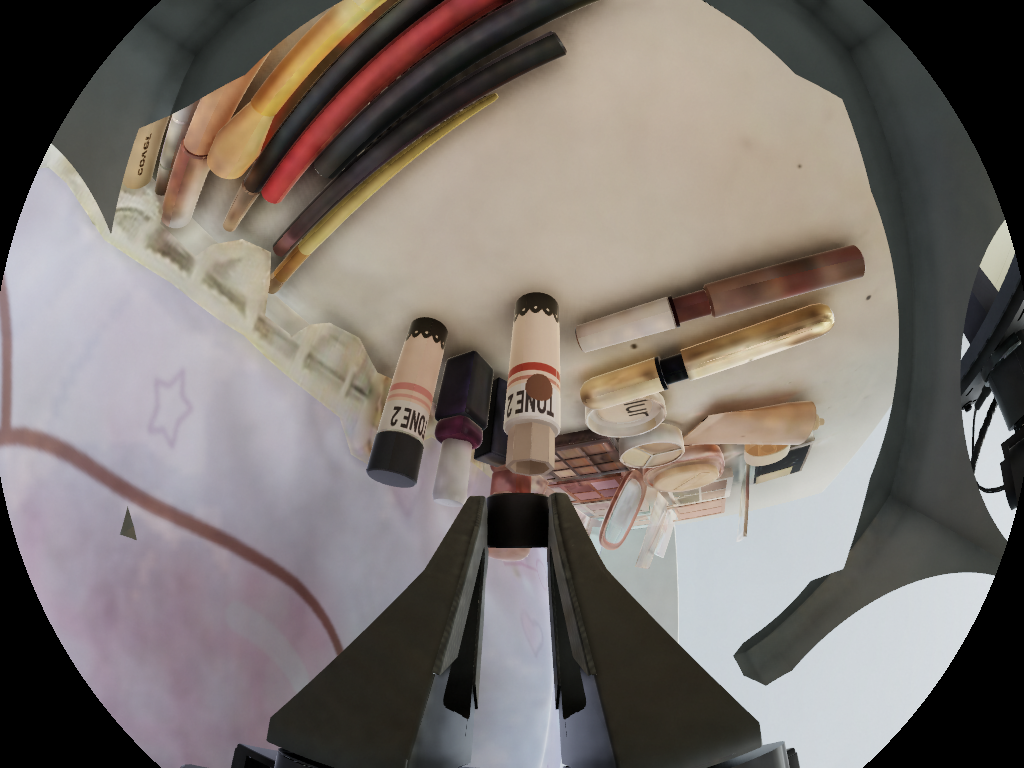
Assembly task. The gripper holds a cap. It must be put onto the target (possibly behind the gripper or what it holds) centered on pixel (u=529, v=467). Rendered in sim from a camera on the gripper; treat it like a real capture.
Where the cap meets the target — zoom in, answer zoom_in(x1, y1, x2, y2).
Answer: zoom_in(460, 420, 600, 560)
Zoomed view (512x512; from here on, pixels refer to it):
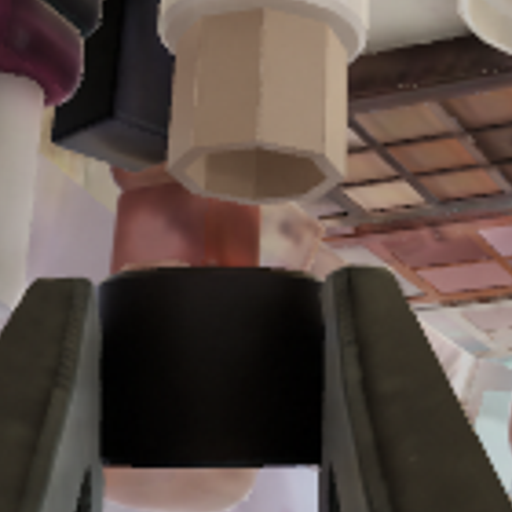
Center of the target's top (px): [255, 175]
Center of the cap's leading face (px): [211, 281]
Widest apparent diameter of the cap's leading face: 232 px
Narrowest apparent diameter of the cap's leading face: 31 px
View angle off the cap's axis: 82.3°
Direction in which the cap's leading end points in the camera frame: [0.00, -0.90, 0.43]
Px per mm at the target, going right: 11.7
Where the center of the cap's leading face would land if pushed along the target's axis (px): [218, 184]
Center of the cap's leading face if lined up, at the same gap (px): [250, 274]
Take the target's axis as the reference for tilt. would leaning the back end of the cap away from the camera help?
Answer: no
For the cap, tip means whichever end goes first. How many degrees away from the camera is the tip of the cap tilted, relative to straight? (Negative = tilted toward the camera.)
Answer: -8.9°
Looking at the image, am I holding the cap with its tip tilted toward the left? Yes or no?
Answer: Yes
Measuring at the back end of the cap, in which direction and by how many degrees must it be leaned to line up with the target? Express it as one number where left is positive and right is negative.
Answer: +3.9°
